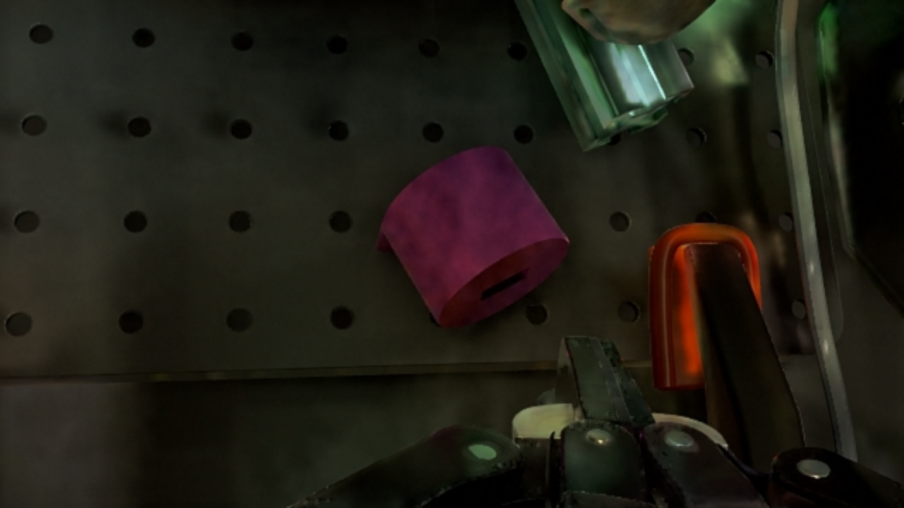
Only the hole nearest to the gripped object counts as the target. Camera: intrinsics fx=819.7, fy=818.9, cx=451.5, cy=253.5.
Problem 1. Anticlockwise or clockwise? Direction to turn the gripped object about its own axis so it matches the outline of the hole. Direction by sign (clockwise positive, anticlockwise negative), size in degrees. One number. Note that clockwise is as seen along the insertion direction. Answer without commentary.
-8
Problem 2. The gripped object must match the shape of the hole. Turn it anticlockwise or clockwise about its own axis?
anticlockwise
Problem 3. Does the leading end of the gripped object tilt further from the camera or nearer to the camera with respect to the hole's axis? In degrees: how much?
14 degrees further
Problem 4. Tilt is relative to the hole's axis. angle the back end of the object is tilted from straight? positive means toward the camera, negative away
+14°
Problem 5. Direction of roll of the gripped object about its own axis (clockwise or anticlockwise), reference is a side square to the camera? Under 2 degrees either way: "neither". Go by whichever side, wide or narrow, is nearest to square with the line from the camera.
clockwise
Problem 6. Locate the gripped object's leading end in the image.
[550, 394]
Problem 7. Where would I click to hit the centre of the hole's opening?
[504, 284]
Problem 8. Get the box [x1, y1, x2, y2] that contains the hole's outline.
[479, 266, 529, 302]
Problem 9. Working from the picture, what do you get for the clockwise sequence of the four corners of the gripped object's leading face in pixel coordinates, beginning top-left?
[532, 395], [571, 380], [567, 393], [528, 409]
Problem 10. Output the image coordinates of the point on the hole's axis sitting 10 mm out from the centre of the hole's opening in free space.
[527, 320]
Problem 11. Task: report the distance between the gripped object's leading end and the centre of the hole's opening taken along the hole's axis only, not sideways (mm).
27.2
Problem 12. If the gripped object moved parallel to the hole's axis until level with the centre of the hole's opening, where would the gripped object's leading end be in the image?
[485, 293]
